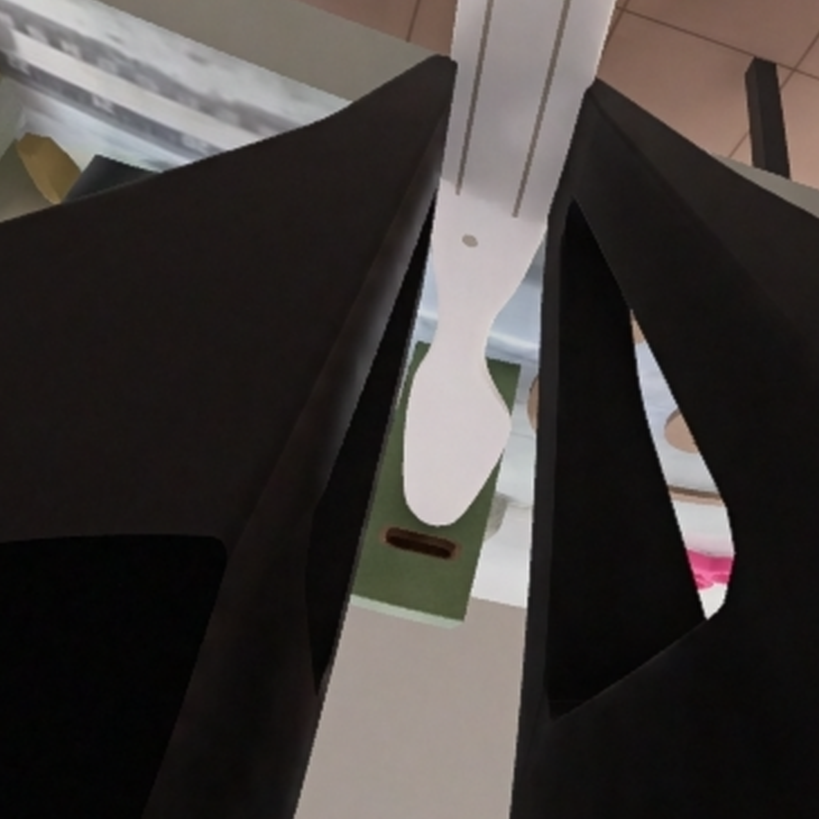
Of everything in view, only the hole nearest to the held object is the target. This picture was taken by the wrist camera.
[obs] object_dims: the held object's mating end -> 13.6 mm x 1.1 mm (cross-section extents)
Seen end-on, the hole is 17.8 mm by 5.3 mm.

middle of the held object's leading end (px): (427, 520)
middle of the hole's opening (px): (420, 543)
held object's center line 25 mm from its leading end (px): (437, 487)
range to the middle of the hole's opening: 20.5 cm
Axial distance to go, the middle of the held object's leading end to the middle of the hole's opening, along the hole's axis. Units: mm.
Can't tell exactly from nearly end-on: roughly 0 to 14 mm. A side view would settle it.
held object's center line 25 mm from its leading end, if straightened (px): (436, 499)
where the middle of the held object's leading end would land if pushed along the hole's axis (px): (424, 528)
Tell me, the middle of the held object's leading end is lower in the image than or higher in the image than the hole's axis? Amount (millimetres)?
4.2 mm higher
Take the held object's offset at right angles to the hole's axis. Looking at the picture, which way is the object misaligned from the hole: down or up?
Up
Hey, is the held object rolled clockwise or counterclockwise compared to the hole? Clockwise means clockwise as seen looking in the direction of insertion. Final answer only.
clockwise
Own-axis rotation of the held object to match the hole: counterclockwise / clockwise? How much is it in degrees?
12 degrees counterclockwise
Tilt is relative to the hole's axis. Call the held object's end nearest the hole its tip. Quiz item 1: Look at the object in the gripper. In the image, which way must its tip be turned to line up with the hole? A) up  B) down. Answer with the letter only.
A
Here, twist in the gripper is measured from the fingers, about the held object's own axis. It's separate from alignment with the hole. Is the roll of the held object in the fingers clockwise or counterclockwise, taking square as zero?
clockwise
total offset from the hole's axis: 4.3 mm
